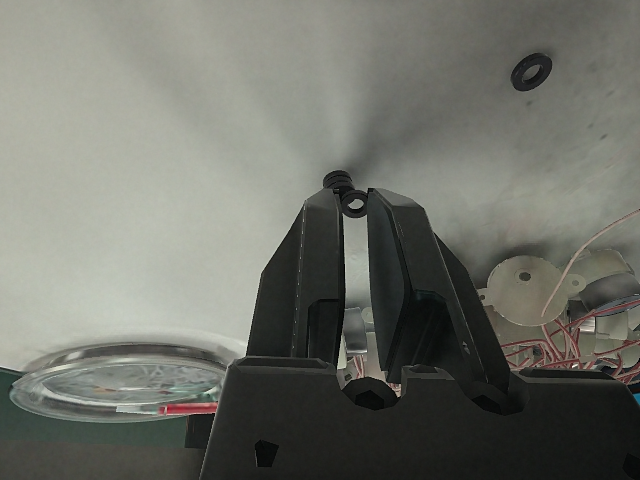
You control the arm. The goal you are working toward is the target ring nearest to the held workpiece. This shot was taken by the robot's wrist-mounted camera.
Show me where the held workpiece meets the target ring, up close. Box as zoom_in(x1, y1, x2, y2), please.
zoom_in(320, 140, 420, 240)
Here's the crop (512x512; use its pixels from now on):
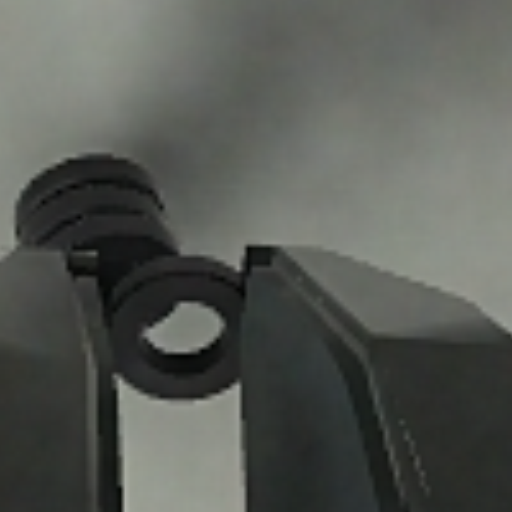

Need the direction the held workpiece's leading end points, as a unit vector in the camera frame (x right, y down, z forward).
[0.03, -0.65, 0.76]

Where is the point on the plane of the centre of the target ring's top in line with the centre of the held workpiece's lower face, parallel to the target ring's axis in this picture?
(173, 282)

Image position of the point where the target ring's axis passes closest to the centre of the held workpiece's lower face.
(119, 329)

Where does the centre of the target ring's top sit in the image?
(111, 292)

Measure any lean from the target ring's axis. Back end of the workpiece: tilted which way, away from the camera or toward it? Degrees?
Toward the camera, 15°

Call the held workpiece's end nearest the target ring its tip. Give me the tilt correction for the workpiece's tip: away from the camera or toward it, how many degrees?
Toward the camera, 15°

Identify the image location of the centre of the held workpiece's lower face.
(182, 319)

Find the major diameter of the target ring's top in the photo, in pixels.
155

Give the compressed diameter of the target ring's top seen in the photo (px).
104

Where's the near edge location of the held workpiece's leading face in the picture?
(170, 252)
